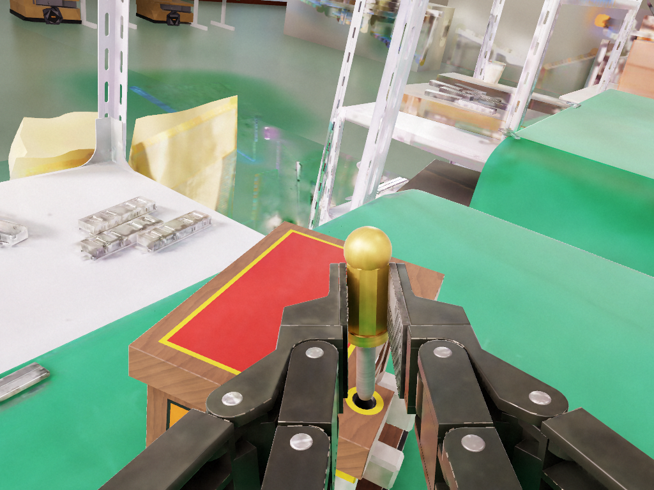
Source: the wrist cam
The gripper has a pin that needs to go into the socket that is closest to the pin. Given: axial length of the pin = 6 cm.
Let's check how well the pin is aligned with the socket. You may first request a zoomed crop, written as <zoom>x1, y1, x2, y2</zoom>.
<zoom>300, 320, 420, 440</zoom>
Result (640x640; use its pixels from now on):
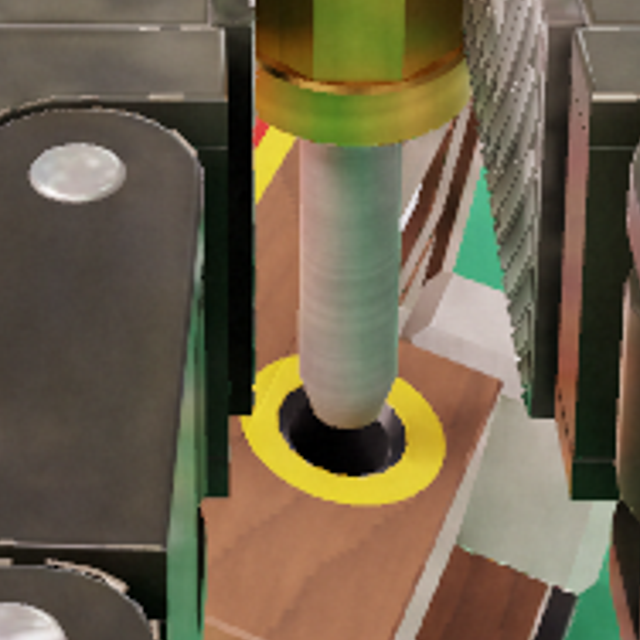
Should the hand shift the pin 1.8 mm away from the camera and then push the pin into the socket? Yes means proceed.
No. Swing the pin's top 11 degrees right, pivoting on its leading end. Then make that move, and push it straight in.
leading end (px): (347, 409)
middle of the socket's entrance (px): (342, 427)
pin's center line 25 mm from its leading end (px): (352, 65)
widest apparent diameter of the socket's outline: 117 px
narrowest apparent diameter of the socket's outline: 80 px
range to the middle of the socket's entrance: 19.1 cm
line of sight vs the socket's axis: 48 degrees
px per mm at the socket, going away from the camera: 11.0
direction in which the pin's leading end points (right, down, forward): [0.02, 0.91, 0.41]
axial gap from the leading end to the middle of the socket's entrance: 3.0 mm
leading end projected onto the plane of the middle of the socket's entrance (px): (337, 446)
